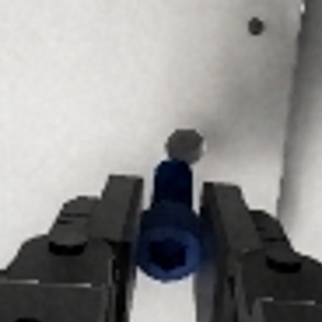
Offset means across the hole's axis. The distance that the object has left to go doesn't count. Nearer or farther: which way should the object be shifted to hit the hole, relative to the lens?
Nearer
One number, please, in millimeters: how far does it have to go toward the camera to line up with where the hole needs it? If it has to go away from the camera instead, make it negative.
+2.5 mm
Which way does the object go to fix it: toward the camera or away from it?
Toward the camera, 2.5 mm.
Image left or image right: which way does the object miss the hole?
Image left
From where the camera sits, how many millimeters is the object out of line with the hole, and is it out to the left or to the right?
2.6 mm, to the left
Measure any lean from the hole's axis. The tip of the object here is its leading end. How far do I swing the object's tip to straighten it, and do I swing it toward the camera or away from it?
11°, away from the camera
